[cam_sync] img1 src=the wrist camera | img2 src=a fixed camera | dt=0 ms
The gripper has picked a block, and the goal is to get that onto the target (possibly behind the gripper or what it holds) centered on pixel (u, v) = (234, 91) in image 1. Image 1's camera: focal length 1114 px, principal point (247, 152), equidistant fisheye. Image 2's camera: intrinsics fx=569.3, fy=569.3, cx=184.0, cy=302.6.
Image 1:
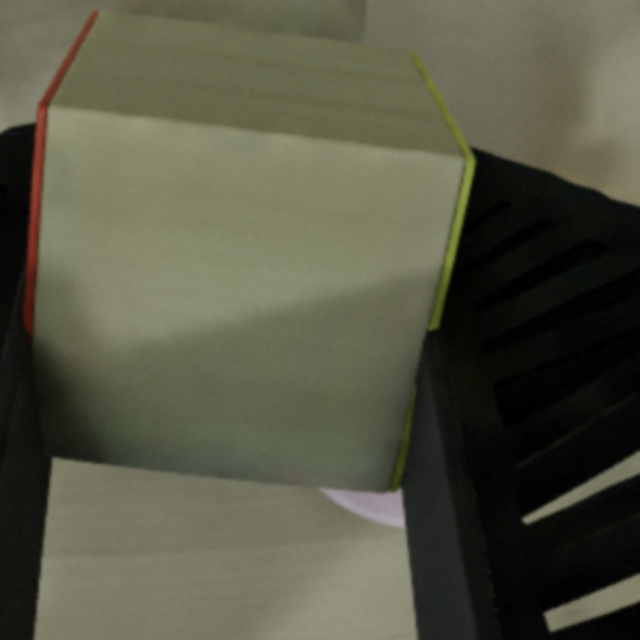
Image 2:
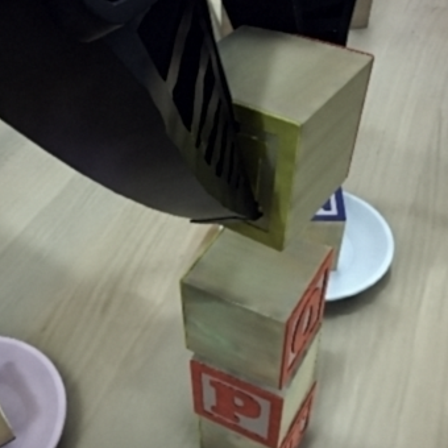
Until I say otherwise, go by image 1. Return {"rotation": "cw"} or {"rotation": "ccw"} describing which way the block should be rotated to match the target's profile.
{"rotation": "ccw"}
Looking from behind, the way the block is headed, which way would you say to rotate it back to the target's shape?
Counterclockwise.
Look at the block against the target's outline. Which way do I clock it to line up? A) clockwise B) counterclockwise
B
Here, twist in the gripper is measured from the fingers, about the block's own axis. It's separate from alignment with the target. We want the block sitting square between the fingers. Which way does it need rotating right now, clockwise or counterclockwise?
It needs rotating counterclockwise, by 7°.
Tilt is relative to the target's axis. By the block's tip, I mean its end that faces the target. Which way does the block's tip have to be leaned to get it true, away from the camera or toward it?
Toward
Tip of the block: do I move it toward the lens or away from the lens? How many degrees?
Toward the lens, 2°
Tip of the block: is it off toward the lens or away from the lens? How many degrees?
Away from the lens, 2°
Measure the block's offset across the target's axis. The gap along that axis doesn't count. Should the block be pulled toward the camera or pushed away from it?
pulled
